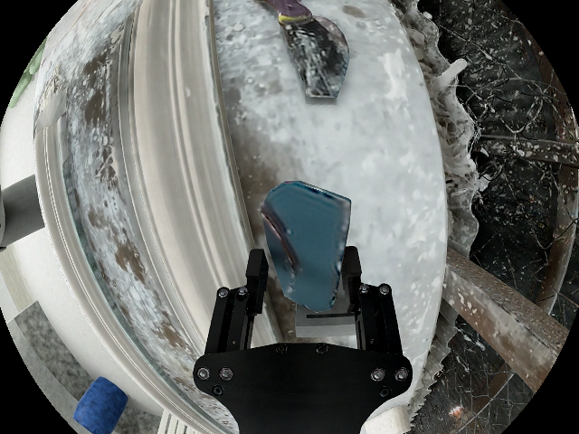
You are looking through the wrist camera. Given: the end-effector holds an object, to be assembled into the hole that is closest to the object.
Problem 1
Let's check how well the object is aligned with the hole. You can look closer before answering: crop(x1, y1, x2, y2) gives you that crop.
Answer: crop(190, 170, 410, 390)
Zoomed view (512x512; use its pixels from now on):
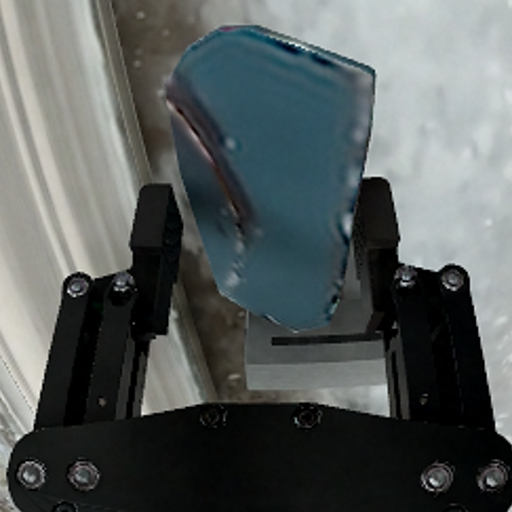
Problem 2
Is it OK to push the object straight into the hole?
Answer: Not yet. Roll the object 29° counterclockwise, as seen from its tail end. Move the object 22.6 mm right and 3.6 mm closer to the camera. Then slide it straight in.
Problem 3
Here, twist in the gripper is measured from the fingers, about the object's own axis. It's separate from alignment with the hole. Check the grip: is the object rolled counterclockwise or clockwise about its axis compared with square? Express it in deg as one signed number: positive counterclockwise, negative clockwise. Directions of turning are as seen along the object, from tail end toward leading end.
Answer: -29
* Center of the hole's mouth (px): (333,339)
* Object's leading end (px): (268,318)
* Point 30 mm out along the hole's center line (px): (345,302)
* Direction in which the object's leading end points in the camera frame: [0.06, 0.75, 0.66]
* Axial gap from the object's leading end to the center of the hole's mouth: 1.4 mm
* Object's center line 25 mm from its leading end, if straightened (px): (268,285)
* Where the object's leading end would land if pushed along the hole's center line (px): (268,320)
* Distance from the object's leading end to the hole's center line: 22.9 mm
